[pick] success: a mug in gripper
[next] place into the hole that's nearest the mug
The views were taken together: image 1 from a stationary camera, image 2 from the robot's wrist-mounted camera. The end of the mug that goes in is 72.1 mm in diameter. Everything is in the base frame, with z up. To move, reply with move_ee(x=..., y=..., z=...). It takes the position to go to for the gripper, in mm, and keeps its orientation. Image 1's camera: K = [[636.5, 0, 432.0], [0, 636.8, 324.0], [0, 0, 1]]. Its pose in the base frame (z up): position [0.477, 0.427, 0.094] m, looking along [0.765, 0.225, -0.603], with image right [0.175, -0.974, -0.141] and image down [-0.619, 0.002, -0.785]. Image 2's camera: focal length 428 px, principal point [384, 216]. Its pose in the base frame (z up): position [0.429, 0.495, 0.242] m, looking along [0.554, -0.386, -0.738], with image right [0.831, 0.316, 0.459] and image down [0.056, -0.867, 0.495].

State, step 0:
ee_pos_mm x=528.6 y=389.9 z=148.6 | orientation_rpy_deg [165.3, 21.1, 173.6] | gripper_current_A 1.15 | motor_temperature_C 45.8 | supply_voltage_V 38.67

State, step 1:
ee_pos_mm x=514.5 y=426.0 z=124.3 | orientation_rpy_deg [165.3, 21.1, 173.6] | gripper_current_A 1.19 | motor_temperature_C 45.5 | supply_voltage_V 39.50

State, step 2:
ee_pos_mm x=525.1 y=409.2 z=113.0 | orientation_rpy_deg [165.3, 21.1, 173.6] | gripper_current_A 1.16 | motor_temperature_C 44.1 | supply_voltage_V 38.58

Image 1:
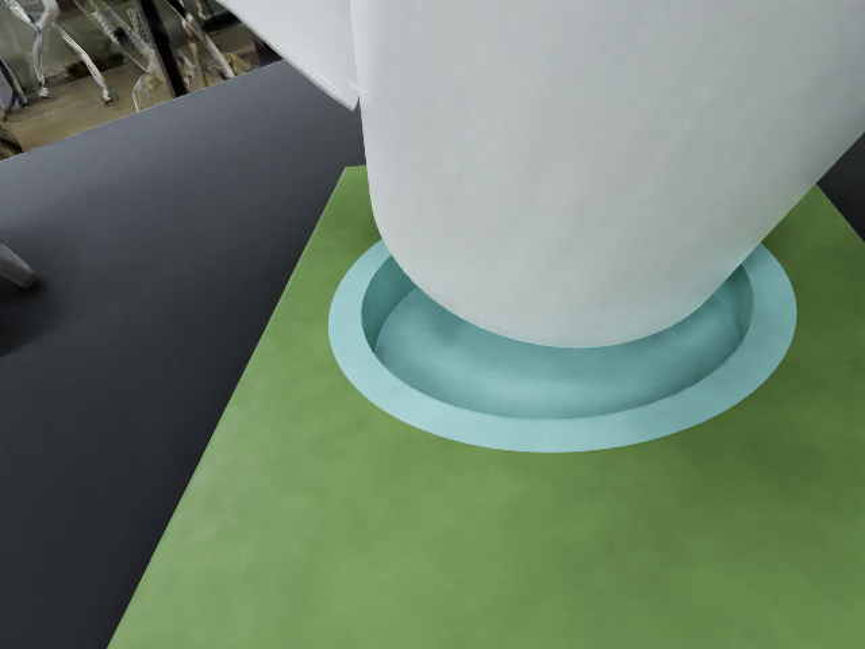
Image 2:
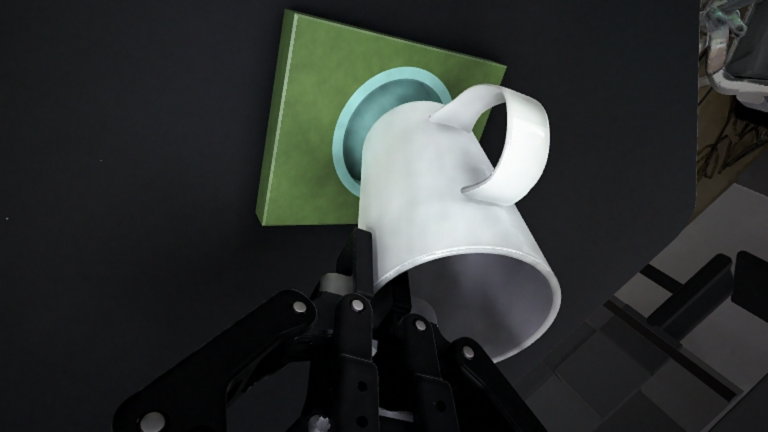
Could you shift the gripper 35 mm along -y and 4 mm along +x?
move_ee(x=529.1, y=374.2, z=113.0)
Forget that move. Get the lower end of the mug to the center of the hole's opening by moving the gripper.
move_ee(x=518.3, y=410.1, z=97.5)
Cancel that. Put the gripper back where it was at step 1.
move_ee(x=514.5, y=426.0, z=124.3)
